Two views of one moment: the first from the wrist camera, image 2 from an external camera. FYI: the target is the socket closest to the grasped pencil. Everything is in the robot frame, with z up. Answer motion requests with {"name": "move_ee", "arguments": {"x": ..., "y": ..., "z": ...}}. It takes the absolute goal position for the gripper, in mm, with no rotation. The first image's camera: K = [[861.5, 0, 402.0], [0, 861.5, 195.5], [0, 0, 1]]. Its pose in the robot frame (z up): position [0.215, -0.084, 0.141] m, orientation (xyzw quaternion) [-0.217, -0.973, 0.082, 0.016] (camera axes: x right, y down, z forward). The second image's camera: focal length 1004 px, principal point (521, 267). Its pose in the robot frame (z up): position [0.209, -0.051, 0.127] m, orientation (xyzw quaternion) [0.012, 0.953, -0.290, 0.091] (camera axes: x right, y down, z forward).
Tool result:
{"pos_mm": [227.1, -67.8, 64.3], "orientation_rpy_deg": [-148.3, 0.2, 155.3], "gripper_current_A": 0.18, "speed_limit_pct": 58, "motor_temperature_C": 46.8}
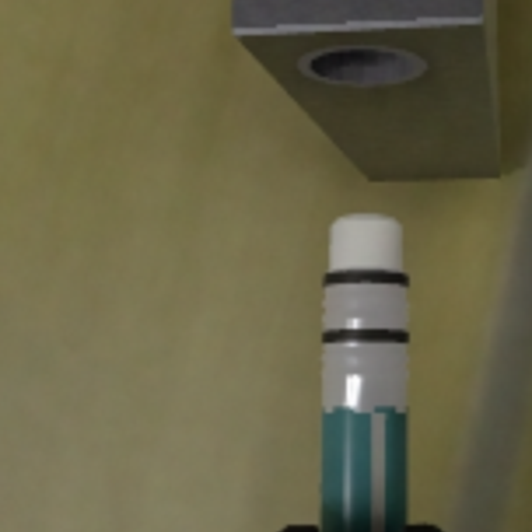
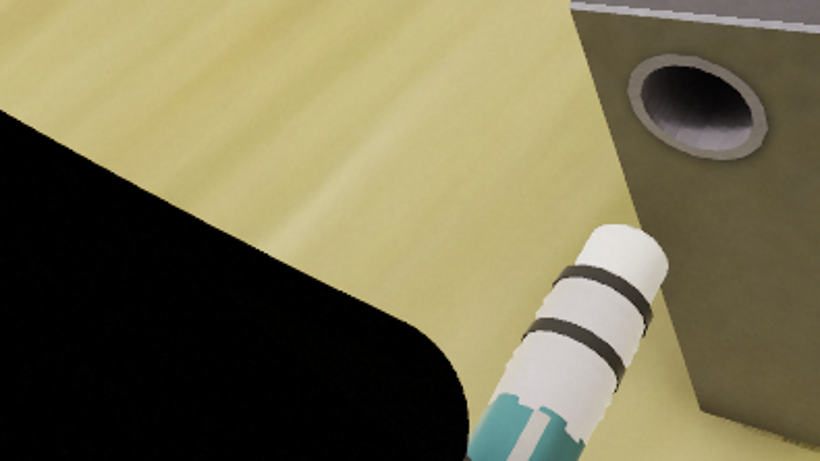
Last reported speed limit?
58%
